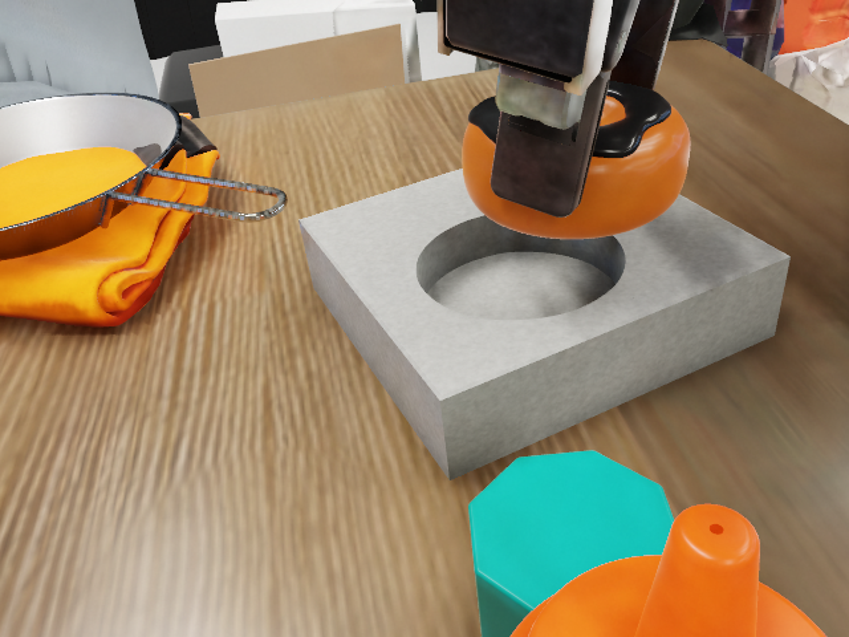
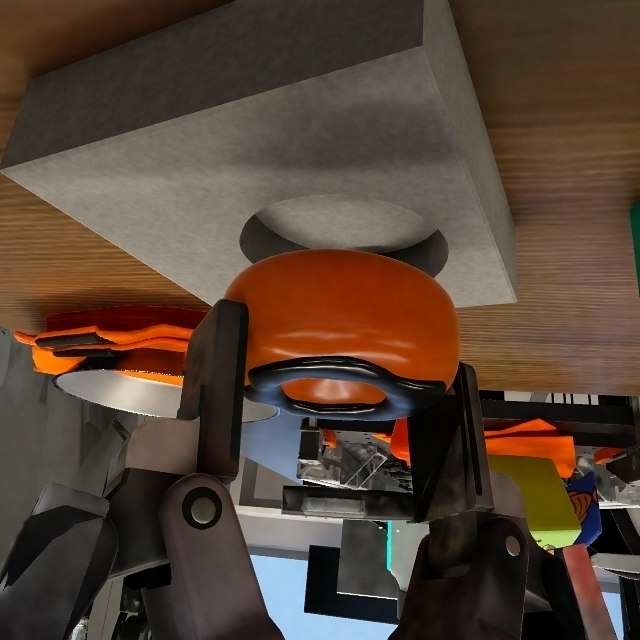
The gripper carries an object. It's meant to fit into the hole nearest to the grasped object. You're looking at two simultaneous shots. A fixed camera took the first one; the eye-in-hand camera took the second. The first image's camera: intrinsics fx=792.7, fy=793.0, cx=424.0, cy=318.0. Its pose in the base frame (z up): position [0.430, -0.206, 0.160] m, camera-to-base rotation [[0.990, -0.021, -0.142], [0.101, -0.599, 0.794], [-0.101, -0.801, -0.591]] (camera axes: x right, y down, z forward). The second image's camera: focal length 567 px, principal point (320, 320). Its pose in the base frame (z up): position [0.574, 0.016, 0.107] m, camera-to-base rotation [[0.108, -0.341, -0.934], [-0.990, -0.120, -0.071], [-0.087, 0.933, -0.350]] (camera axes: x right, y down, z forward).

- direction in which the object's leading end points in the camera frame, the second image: [0.08, -0.92, 0.38]

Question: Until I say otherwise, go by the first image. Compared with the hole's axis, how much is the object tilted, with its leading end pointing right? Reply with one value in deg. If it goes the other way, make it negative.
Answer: -2

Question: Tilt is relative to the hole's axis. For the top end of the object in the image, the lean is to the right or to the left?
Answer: right
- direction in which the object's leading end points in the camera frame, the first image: [0.07, 0.80, 0.60]
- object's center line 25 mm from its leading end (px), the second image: (333, 392)
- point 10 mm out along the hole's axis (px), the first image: (518, 231)

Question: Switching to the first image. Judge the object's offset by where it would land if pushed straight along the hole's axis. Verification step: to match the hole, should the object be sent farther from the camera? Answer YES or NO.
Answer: NO

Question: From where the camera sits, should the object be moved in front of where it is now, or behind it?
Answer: in front

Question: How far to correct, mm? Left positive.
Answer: 15.5 mm
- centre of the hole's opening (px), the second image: (343, 254)
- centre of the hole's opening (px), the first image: (519, 260)
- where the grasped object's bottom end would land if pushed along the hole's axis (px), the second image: (345, 227)
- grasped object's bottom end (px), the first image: (571, 194)
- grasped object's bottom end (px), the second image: (340, 298)
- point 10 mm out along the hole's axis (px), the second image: (341, 285)
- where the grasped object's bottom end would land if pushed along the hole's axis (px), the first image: (570, 255)
